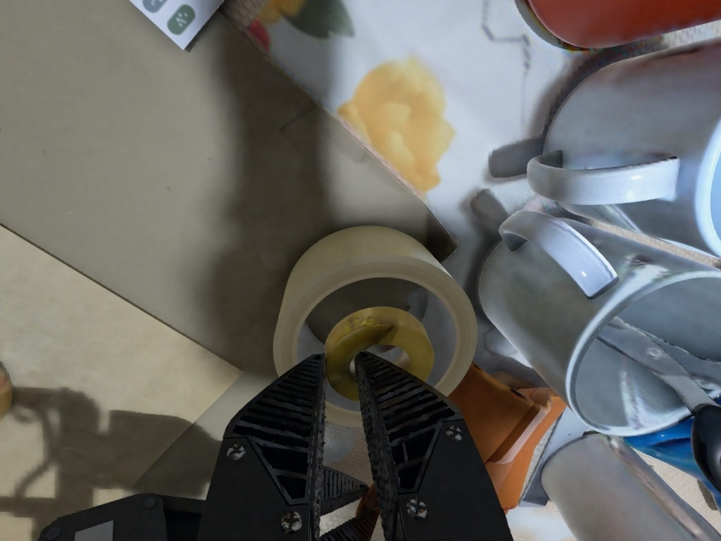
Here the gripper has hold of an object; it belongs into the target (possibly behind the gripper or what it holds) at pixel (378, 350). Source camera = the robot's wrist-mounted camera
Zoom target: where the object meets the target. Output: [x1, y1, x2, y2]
[160, 191, 510, 541]
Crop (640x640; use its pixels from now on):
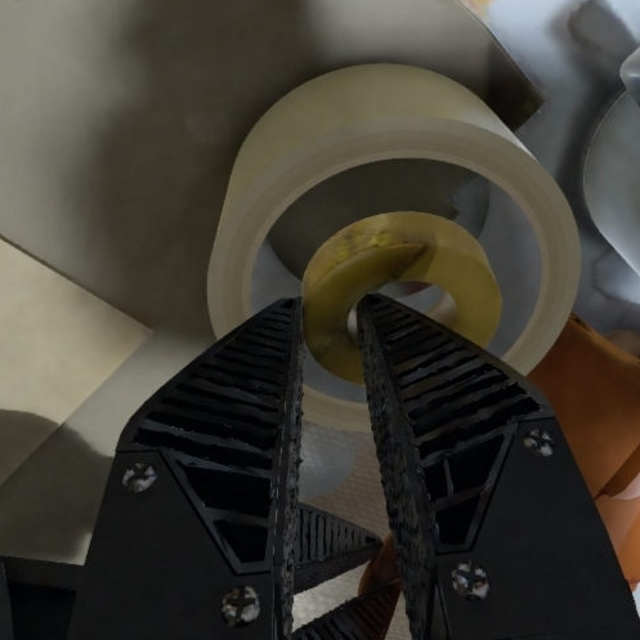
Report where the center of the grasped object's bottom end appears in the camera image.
(395, 286)
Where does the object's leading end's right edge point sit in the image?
(488, 265)
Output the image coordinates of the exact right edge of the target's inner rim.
(541, 256)
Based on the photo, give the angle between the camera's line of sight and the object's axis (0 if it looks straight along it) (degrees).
45
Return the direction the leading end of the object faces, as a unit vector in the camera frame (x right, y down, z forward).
[-0.10, -0.51, 0.85]
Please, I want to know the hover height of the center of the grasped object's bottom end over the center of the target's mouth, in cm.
0.38
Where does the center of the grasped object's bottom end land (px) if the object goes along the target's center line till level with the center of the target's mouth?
(393, 277)
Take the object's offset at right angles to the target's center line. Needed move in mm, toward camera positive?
-4.9 mm
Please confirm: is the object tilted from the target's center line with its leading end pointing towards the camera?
yes
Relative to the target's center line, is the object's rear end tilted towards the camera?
no
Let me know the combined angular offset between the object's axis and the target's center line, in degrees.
8
